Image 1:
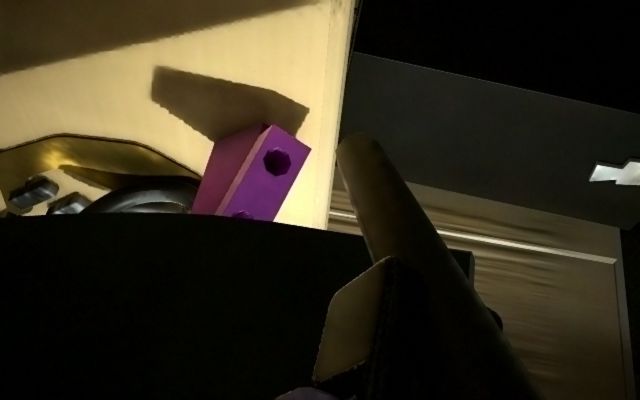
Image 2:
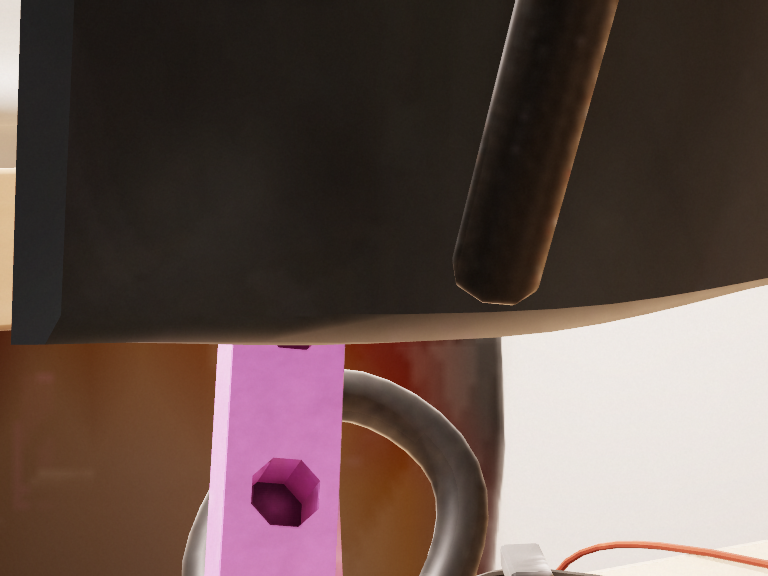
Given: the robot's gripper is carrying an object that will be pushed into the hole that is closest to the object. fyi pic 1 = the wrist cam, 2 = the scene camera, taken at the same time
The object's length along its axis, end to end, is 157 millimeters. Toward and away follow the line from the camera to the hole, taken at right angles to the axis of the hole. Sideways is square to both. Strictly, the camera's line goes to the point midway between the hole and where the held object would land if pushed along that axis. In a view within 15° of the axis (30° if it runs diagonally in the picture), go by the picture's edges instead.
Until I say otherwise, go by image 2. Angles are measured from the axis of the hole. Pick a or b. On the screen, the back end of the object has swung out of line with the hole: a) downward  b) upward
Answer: b
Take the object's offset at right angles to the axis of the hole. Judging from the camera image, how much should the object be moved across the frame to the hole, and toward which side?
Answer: 8 mm toward the left
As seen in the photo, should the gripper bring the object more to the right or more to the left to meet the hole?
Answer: It should bring it more to the left.
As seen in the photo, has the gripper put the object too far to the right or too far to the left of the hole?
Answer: It has put it too far to the right.
